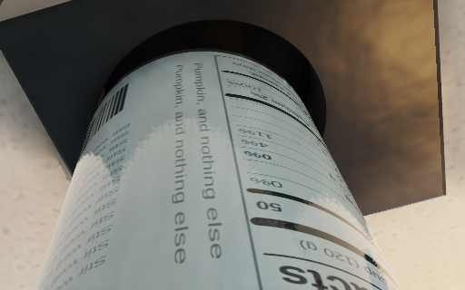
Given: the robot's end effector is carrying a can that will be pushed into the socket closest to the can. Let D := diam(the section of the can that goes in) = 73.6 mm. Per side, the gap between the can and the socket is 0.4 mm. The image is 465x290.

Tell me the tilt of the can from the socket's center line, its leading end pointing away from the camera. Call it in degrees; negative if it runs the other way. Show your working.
If it were straight, the can would be seen about 36° from end-on
It's seen about 28° from end-on
Its rear end leans 36 - 28 = 8° nearer to the camera, so its leading end points further from the camera
Final answer: 8
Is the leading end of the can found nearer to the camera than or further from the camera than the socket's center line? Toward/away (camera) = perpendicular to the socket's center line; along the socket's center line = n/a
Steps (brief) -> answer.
Leading end at (202, 158), socket at (213, 127)
Gap along the axis ≈ 6.7 mm
Pushed straight in, it lands at (201, 146)
Its miss has a component of 17.3 px further from the camera
Scale that way ≈ 2.51 px/mm
Offset = 17.3 / 2.51 = 6.9 mm
Final answer: Further
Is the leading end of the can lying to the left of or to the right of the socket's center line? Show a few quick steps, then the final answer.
Leading end at (202, 158), socket at (213, 127)
Gap along the axis ≈ 6.7 mm
Pushed straight in, it lands at (201, 146)
Its miss has a component of 14.6 px to the left
Scale that way ≈ 3.05 px/mm
Offset = 14.6 / 3.05 = 4.8 mm
Final answer: Left
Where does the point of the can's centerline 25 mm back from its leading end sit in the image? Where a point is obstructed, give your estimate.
(206, 200)
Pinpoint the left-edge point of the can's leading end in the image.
(87, 171)
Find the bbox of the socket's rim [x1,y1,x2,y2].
[97, 19, 326, 213]
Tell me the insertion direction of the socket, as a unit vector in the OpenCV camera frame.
[-0.10, -0.57, 0.82]
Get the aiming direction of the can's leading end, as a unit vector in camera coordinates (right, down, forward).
[-0.09, -0.45, 0.89]
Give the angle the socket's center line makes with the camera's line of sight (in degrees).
33°
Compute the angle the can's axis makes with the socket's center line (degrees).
8°
